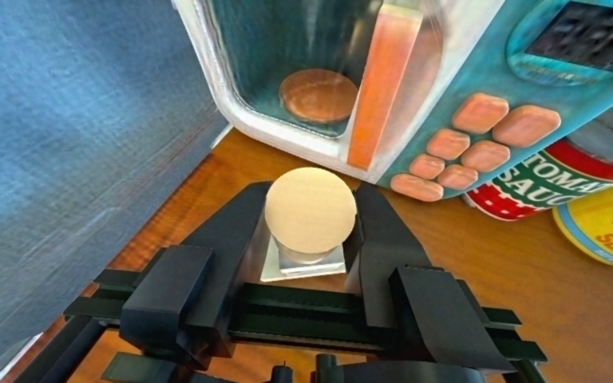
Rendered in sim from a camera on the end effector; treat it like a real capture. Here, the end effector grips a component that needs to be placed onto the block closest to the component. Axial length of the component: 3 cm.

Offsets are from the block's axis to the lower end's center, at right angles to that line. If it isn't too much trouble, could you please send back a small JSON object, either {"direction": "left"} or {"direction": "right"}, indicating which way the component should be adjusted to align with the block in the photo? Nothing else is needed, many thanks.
{"direction": "right"}

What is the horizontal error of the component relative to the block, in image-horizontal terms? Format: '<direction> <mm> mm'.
left 2.0 mm

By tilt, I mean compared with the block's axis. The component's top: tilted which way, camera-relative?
Toward the camera.

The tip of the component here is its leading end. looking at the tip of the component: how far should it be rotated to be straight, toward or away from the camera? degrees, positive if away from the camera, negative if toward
-2.4°
